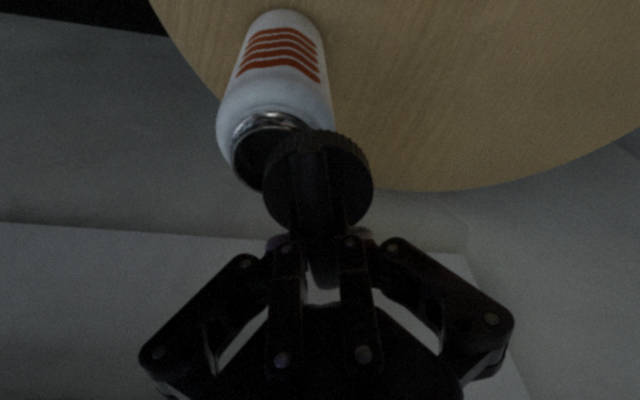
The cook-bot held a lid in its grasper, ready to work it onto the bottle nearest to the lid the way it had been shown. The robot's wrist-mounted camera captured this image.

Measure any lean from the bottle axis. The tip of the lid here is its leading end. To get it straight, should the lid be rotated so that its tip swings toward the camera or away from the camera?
Toward the camera

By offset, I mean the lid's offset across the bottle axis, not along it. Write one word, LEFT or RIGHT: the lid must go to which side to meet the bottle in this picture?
LEFT

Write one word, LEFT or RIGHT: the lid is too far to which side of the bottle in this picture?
RIGHT

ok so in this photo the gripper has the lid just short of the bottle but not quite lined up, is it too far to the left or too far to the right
too far to the right
